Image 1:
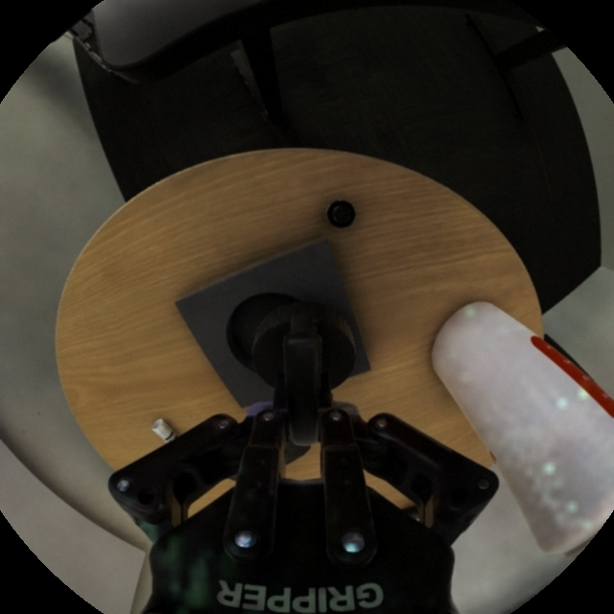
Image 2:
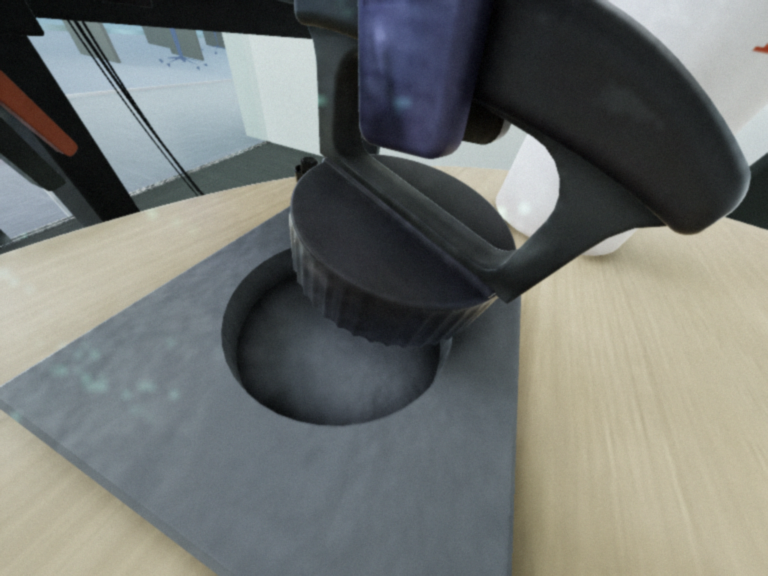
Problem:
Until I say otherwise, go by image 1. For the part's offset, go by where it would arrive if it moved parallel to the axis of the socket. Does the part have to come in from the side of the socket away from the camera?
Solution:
No
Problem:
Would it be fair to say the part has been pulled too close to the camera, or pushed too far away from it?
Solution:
pulled
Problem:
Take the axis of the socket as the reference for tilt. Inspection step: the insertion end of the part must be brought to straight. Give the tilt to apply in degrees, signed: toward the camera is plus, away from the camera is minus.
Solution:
-8°
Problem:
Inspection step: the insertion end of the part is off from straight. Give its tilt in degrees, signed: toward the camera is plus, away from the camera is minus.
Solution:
8°
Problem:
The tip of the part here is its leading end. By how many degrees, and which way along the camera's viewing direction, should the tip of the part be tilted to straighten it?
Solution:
8° away from the camera
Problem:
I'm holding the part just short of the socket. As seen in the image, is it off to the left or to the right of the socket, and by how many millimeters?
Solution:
To the right, 22.4 mm
